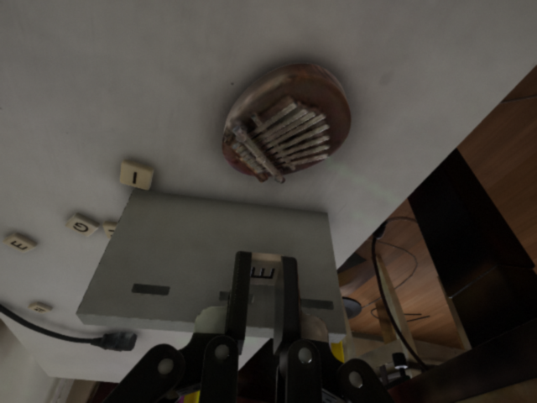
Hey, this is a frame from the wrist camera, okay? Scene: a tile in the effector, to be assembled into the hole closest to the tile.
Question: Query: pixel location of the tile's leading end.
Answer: [259, 281]

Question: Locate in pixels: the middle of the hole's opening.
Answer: [236, 297]

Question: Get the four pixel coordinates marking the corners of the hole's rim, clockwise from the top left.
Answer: [219, 291], [254, 294], [253, 303], [218, 300]

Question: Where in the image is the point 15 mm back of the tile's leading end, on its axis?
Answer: [263, 262]

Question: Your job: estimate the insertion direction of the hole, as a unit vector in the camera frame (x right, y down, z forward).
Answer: [-0.16, 0.67, 0.72]

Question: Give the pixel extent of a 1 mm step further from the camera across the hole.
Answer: 1.7

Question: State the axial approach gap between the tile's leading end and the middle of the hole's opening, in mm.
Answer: 24 mm

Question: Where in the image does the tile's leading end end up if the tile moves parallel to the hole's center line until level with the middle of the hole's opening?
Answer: [253, 301]

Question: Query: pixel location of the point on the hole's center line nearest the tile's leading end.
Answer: [240, 276]

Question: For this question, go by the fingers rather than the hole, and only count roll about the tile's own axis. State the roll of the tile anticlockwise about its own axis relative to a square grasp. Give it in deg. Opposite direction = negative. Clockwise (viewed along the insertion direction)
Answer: 1.8

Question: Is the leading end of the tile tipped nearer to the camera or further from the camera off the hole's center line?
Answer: Nearer

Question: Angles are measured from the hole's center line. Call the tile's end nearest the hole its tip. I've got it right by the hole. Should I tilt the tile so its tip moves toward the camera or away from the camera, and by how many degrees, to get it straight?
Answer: Tip away from the camera, 7.5°

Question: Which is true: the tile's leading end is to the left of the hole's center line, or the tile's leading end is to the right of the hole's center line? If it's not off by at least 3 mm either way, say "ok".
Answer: Right

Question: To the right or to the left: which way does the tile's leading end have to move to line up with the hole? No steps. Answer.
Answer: Left

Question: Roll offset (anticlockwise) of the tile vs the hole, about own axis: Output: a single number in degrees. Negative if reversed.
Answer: 1.6

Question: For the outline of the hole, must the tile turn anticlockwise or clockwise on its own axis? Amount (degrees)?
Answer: Clockwise, 1.6°

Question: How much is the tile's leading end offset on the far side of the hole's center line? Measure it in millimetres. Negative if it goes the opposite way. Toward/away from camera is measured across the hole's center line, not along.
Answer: 0
